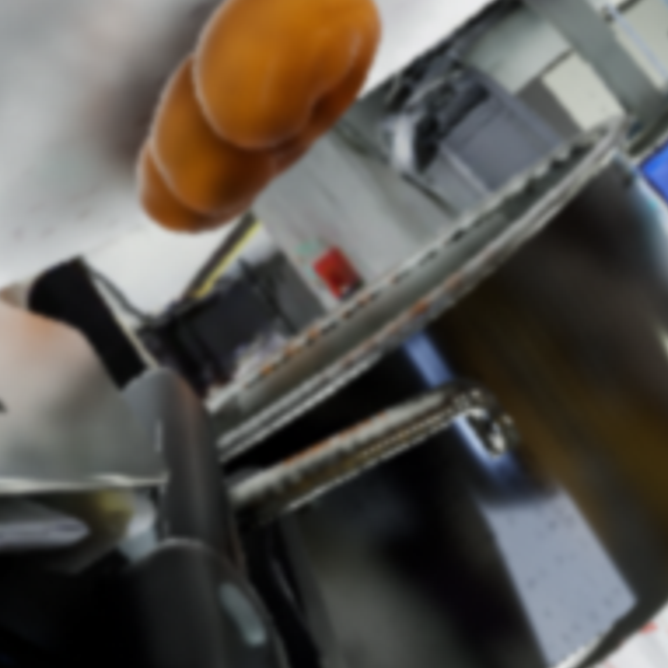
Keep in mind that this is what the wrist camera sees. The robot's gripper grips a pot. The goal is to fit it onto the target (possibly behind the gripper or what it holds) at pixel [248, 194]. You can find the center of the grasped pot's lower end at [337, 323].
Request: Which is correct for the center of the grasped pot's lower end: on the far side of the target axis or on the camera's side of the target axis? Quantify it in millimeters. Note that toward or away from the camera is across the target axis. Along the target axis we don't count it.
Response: Can't tell exactly from this view: somewhere between 5 mm to the far side and 20 mm to the far side. A closer look or another angle would help.
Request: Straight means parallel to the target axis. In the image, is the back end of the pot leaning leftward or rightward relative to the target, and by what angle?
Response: Leftward, 1.9°
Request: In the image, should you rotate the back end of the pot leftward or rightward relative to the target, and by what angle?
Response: Rightward, 1.9°
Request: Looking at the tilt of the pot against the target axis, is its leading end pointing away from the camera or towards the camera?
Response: Towards
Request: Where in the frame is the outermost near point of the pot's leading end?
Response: [354, 352]
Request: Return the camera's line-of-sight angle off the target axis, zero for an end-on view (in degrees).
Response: 79.3
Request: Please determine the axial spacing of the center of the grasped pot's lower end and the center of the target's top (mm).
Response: 28
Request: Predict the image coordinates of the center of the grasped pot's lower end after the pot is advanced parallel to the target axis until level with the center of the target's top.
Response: [248, 207]
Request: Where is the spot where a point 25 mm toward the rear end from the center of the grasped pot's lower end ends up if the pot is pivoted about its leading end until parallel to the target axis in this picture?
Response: [416, 426]
